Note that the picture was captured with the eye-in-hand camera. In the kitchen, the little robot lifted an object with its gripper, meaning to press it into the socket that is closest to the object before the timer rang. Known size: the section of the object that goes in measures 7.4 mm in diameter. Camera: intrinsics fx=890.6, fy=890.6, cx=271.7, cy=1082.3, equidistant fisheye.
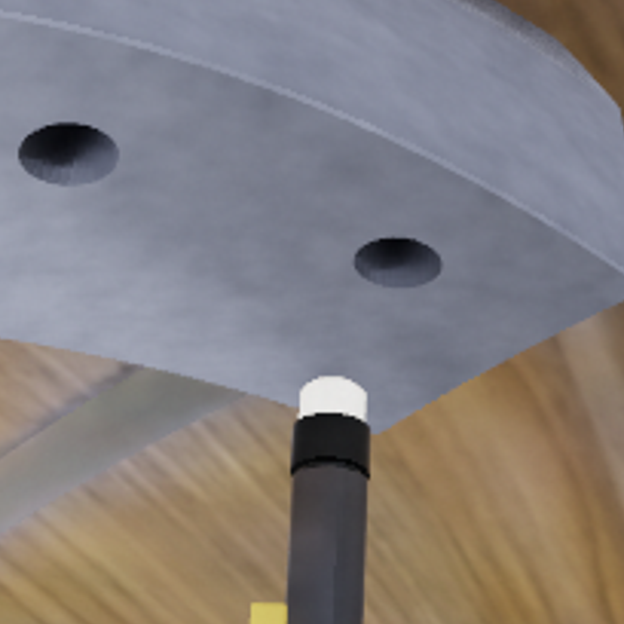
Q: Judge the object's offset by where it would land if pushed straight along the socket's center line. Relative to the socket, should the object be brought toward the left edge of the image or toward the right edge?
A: It should be brought toward the right edge.
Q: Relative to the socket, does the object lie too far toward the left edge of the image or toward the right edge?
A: It lies too far toward the left edge.
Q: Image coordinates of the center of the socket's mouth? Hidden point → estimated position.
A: (397, 263)
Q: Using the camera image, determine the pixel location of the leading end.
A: (333, 389)
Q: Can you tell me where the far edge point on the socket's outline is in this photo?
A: (396, 288)
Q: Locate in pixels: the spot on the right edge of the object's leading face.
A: (365, 390)
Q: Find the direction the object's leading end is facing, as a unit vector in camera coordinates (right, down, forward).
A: [0.05, -0.97, -0.22]
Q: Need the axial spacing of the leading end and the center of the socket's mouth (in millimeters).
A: 18.2 mm
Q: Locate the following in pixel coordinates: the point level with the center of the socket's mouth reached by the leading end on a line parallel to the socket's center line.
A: (339, 259)
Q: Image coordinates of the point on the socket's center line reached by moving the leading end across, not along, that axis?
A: (396, 393)
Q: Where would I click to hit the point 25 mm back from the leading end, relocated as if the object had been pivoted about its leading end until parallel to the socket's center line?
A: (322, 616)
